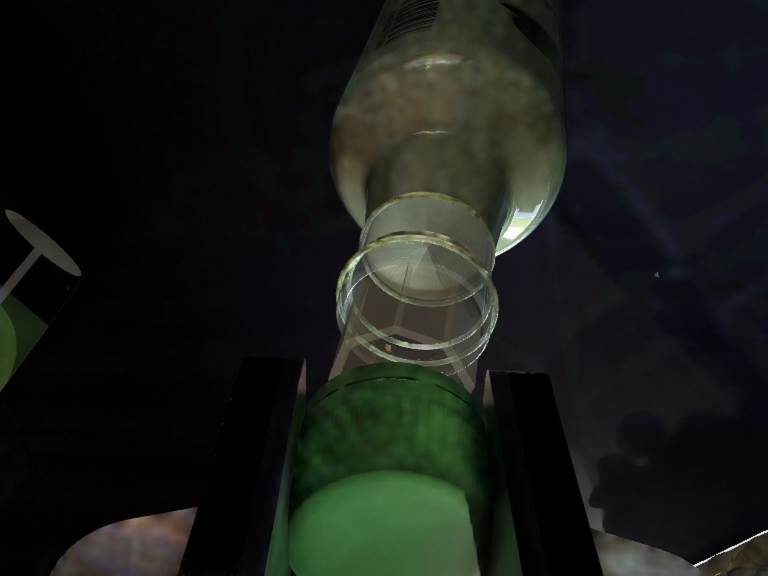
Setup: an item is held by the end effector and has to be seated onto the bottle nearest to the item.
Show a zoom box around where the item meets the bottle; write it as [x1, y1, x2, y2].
[230, 216, 590, 576]
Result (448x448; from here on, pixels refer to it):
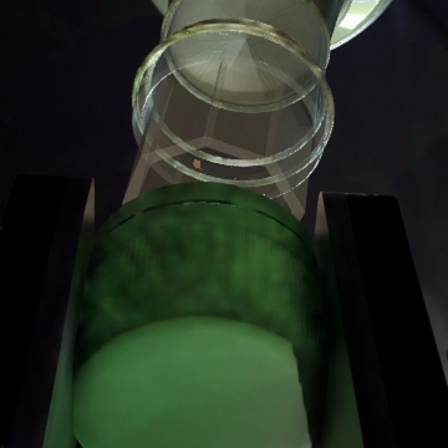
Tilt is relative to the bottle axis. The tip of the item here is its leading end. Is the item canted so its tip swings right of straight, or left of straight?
Left
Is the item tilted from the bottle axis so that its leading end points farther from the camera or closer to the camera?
farther
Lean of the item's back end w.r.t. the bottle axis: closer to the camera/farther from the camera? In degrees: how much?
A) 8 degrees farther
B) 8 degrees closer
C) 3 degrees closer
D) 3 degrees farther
B
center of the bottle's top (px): (212, 207)
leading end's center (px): (203, 278)
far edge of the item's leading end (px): (187, 364)
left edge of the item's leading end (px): (85, 262)
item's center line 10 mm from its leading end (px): (201, 344)
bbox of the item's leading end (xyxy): [86, 180, 322, 365]
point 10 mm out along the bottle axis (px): (199, 272)
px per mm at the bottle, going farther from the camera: 6.4
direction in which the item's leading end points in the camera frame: [0.03, -0.49, 0.87]
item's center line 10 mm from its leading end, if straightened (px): (188, 353)
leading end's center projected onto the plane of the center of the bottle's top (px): (216, 212)
